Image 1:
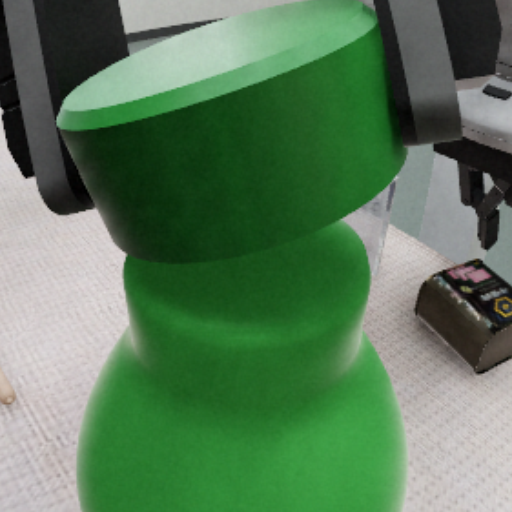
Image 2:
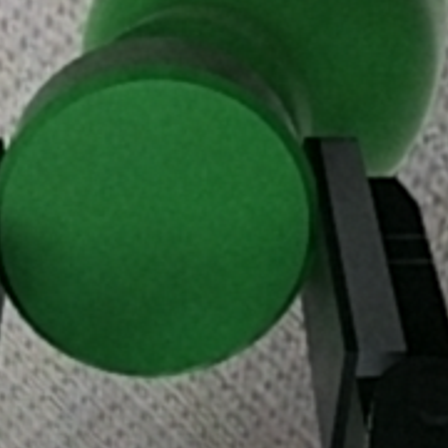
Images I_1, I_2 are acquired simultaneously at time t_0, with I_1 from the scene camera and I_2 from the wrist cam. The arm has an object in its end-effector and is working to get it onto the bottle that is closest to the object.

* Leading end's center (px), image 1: [253, 171]
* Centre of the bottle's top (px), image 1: [247, 248]
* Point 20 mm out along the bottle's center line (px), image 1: [249, 106]
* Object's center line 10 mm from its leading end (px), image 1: [228, 100]
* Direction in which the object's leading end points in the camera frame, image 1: [0.32, 0.78, 0.53]
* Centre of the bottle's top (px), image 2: [177, 138]
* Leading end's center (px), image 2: [155, 181]
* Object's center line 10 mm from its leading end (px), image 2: [155, 207]
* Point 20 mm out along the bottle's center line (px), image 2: [131, 185]
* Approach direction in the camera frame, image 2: [0.22, -0.19, 0.96]
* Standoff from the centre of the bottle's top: 10.1 mm
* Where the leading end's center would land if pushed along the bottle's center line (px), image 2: [176, 158]
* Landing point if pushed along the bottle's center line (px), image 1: [251, 236]

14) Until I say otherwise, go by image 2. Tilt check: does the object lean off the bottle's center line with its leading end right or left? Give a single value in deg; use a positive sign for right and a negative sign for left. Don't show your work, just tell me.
-18

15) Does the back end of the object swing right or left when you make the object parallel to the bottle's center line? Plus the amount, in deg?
18 degrees left

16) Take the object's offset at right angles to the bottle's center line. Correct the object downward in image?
No

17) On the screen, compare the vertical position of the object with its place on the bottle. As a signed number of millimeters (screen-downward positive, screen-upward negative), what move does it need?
-3.0 mm

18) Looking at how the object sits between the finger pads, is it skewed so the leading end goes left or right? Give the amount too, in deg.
0 degrees

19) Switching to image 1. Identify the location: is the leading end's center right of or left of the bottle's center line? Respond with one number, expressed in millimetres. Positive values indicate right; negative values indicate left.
0.5
